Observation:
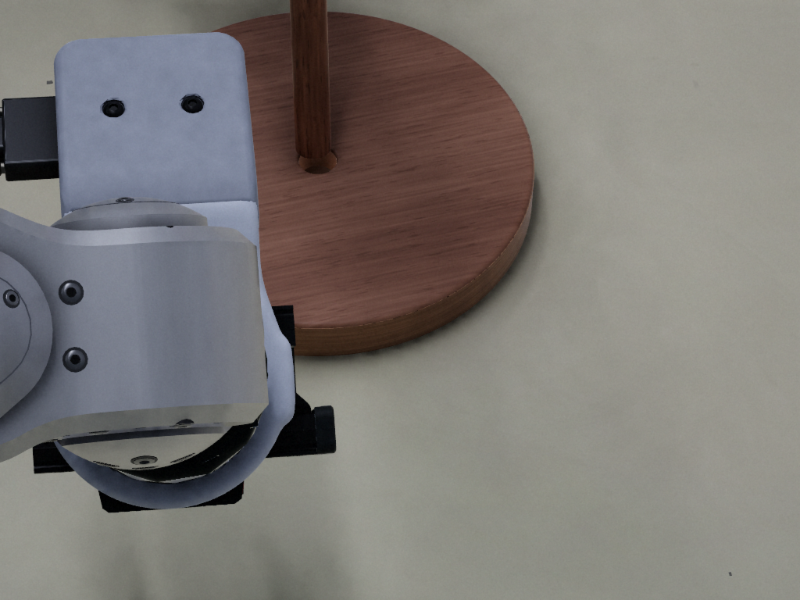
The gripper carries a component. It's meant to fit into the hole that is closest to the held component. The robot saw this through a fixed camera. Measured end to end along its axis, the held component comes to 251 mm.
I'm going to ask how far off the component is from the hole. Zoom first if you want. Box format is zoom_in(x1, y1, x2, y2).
zoom_in(210, 30, 400, 220)
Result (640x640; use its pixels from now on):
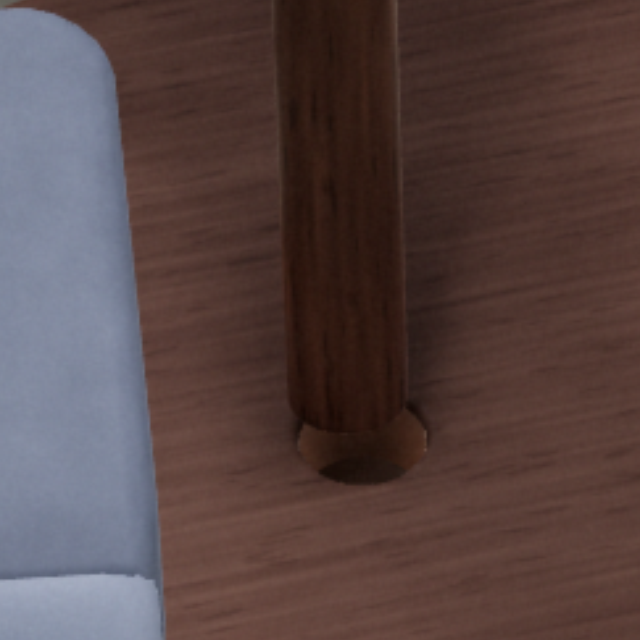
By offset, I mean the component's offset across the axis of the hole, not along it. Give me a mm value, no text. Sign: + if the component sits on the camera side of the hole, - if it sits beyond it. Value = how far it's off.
-0.9
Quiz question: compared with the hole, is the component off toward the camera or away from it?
Away from it
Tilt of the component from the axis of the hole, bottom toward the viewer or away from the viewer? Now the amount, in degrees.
10° toward
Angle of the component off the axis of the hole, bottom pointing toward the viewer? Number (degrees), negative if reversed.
+10
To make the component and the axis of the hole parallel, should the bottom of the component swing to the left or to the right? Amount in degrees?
1° left
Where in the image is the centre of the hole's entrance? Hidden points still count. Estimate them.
(362, 435)
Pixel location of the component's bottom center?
(348, 401)
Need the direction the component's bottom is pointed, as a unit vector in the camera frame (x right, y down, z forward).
[0.01, 0.77, 0.64]
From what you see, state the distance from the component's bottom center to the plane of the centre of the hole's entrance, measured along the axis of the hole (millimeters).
3.9
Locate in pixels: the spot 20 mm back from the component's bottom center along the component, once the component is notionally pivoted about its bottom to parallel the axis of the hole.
(346, 260)
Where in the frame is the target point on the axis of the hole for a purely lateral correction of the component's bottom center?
(362, 408)
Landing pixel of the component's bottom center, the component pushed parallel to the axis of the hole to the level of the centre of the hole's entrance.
(348, 428)
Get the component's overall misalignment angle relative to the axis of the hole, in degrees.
10
